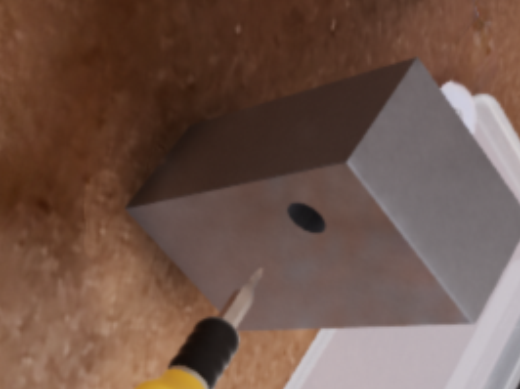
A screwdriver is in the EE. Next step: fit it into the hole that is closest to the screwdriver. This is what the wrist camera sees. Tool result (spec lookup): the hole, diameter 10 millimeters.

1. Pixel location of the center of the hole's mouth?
(306, 218)

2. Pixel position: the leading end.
(261, 269)

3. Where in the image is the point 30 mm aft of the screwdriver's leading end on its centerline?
(199, 364)

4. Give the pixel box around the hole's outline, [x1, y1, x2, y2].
[287, 202, 325, 233]

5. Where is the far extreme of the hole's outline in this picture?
(300, 227)

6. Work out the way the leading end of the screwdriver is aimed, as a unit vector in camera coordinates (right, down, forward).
[0.44, -0.63, 0.64]

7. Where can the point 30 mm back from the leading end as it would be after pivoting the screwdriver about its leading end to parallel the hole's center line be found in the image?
(188, 376)

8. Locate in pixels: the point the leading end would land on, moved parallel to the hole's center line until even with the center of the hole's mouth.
(306, 202)

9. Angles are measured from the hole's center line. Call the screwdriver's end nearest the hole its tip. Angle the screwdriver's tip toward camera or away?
toward

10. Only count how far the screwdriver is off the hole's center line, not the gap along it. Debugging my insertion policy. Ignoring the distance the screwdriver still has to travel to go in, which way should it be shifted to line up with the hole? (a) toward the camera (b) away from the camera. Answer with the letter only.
b

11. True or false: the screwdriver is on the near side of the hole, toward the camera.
True
